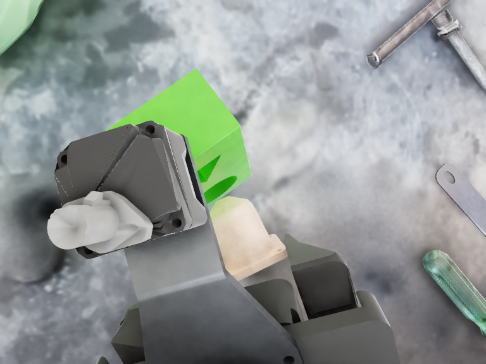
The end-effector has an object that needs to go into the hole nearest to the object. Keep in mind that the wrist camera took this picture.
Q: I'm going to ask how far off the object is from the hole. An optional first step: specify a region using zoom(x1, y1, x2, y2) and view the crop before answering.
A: zoom(140, 140, 290, 290)
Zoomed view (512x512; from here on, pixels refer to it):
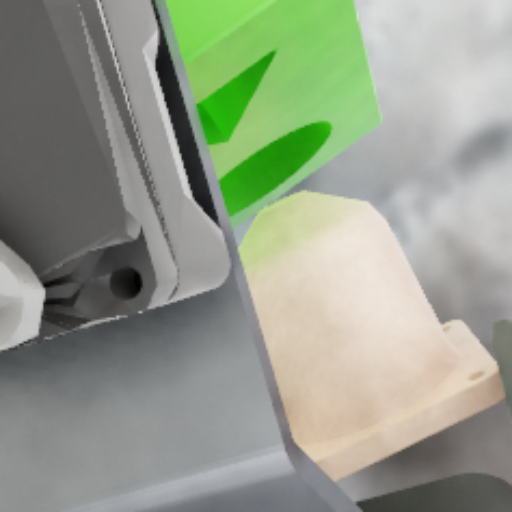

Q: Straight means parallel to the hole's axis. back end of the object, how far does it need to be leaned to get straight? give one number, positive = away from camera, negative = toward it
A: -18°

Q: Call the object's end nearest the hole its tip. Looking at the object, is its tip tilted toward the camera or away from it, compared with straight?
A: toward

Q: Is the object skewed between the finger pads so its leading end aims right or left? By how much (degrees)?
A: 7° left

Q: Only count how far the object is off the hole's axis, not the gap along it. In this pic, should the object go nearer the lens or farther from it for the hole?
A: Farther

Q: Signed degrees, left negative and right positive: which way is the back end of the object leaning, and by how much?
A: -10°

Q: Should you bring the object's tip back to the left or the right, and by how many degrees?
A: The left, 10°
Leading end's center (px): (281, 202)
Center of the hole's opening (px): (259, 176)
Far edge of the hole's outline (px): (270, 191)
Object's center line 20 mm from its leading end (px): (330, 304)
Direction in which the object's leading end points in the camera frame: [-0.42, -0.90, -0.08]
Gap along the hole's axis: 8.2 mm
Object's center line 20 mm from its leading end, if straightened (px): (348, 295)
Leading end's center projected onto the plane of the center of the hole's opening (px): (255, 165)
